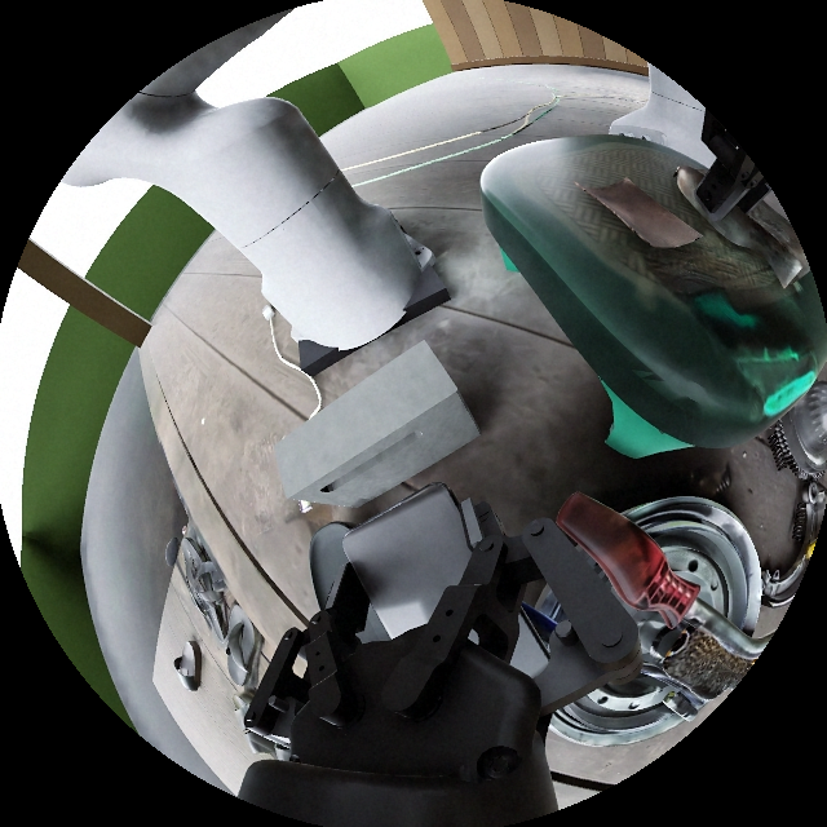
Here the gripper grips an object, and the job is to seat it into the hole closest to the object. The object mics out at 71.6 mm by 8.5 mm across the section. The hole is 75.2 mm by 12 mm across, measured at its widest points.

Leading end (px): (387, 508)
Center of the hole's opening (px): (369, 464)
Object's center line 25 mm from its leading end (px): (409, 549)
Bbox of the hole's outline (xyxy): [319, 431, 422, 492]
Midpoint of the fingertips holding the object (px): (411, 547)
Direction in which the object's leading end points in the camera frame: [-0.47, -0.78, 0.41]
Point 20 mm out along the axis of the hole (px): (381, 493)
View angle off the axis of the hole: 67°
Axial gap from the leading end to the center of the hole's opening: 31.7 mm
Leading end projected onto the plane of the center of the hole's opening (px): (366, 460)
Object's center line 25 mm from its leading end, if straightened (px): (406, 550)
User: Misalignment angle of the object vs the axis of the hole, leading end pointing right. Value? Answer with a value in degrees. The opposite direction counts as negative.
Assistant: -3
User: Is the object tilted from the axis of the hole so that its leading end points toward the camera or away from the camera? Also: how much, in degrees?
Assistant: 3° toward
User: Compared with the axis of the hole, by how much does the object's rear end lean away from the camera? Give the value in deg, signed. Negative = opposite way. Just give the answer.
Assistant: +3
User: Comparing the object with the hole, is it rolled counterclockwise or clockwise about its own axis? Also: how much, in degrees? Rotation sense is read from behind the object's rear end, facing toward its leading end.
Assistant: 0°
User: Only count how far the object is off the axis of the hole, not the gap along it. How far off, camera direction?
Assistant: 7.4 mm too close to the camera.
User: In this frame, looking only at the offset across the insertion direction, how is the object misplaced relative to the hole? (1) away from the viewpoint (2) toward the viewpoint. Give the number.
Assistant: 2
